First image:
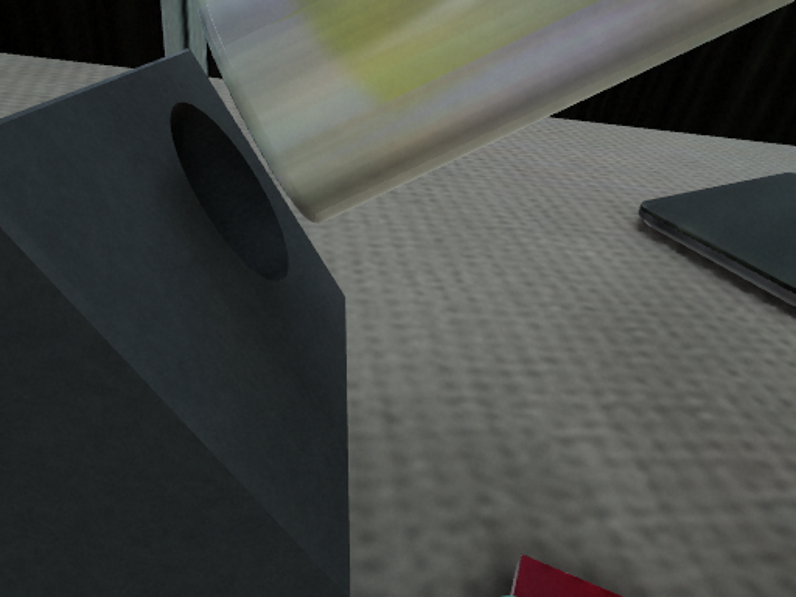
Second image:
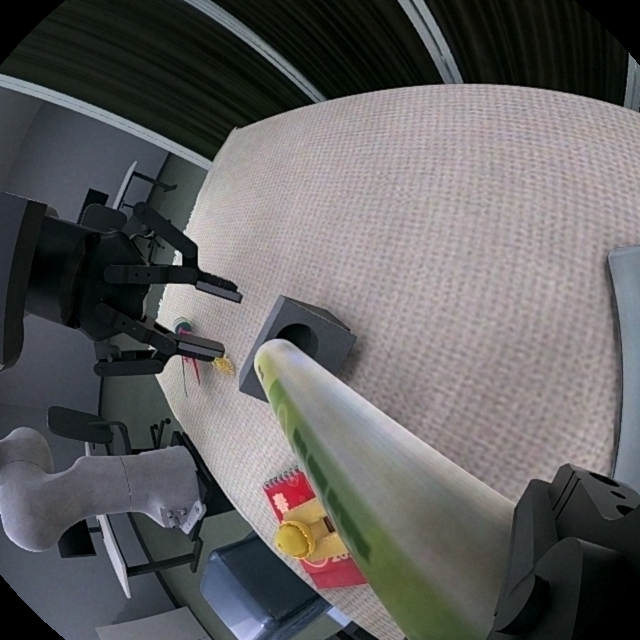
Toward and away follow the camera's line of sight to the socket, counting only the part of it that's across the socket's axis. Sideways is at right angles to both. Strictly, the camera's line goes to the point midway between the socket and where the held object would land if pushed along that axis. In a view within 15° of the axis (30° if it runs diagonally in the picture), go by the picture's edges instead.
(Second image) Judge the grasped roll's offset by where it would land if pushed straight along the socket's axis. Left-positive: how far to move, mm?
-20 mm
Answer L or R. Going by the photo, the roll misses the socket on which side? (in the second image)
L
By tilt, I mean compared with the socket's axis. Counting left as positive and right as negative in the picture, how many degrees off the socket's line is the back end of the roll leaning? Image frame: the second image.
-6°
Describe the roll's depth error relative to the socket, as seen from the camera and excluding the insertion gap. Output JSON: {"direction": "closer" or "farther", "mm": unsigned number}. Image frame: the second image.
{"direction": "farther", "mm": 1}
